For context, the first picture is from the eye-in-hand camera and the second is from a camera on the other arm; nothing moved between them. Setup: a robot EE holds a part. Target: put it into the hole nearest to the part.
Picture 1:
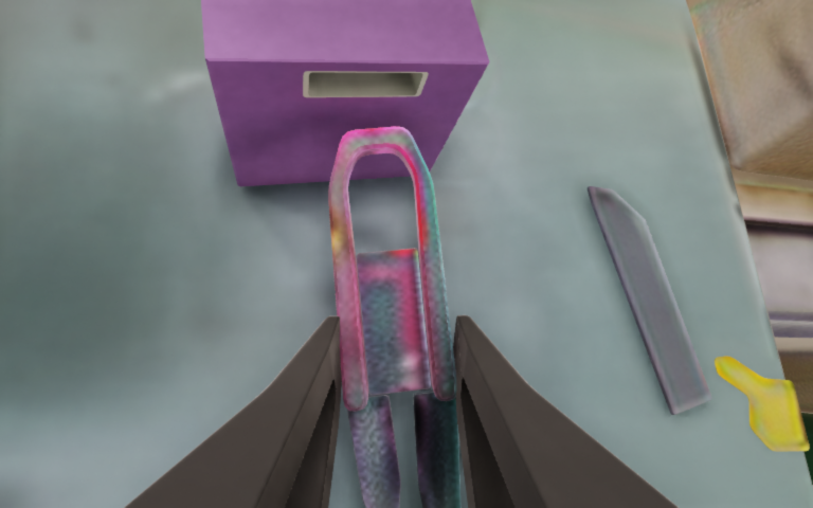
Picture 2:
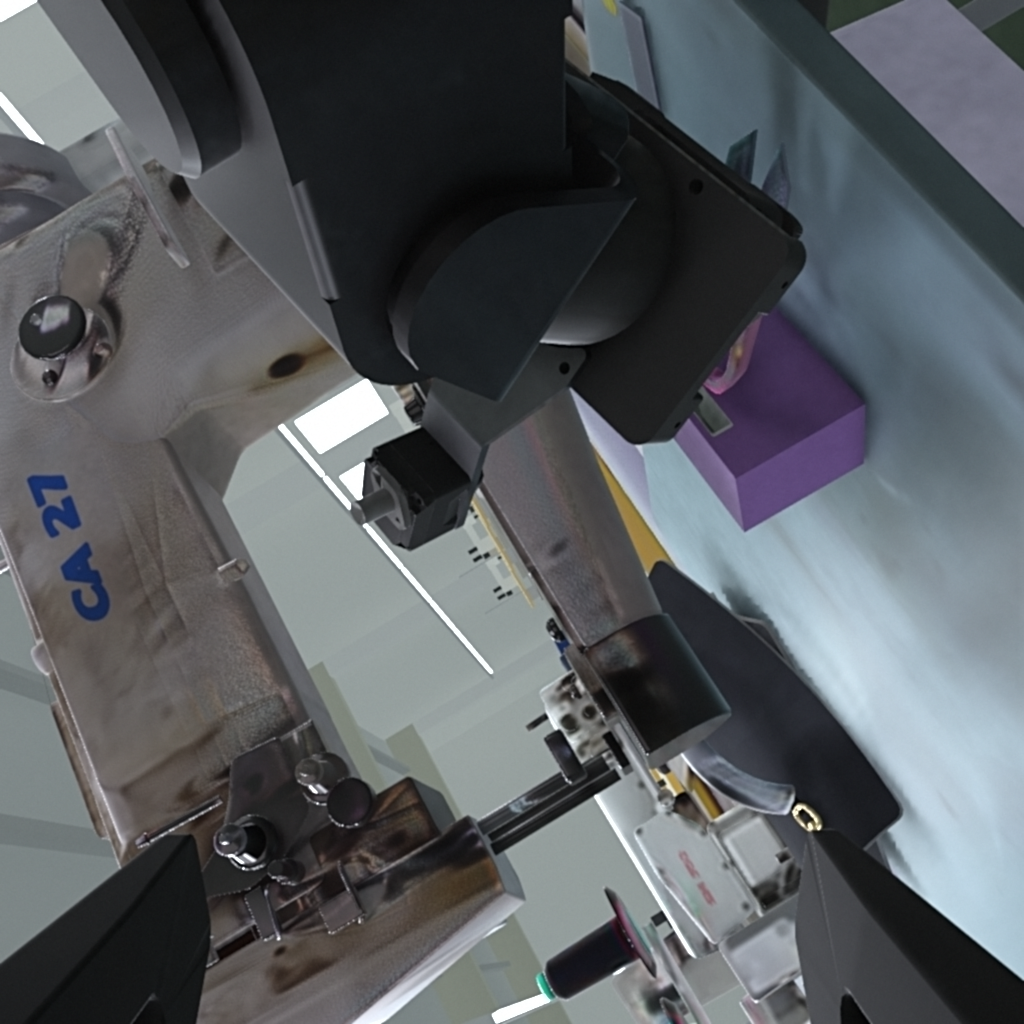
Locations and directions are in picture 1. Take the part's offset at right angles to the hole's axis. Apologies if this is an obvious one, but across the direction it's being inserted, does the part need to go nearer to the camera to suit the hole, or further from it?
nearer

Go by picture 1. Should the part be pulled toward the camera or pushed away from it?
pulled

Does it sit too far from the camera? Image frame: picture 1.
Yes.

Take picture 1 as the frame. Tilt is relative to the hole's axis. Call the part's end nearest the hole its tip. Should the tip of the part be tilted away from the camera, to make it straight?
Yes

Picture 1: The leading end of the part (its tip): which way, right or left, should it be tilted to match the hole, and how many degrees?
Left, 6°
